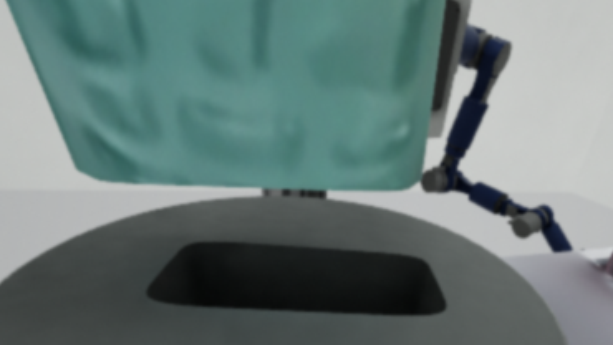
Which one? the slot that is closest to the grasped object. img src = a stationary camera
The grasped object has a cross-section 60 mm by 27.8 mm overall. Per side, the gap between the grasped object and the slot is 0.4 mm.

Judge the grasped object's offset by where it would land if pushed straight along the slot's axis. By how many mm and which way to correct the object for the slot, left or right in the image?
8.3 mm right
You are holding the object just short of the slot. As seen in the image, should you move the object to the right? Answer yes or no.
Yes
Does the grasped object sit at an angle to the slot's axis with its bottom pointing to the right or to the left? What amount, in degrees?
Right, 4.1°
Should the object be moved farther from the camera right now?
No
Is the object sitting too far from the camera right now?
Yes
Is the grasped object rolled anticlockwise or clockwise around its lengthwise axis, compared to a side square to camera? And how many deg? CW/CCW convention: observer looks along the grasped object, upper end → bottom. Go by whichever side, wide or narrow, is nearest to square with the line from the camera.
Clockwise, 11.6°
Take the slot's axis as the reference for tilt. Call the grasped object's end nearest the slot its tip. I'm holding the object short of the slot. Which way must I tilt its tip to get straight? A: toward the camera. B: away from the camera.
A
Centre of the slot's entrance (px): (308, 274)
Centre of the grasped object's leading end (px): (268, 167)
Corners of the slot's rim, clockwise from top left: (189, 238), (425, 255), (453, 318), (132, 303)
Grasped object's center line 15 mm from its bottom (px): (258, 81)
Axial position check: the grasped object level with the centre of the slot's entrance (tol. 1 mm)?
No
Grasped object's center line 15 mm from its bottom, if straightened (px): (265, 82)
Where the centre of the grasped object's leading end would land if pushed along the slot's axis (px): (271, 263)
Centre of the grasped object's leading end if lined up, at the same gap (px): (311, 178)
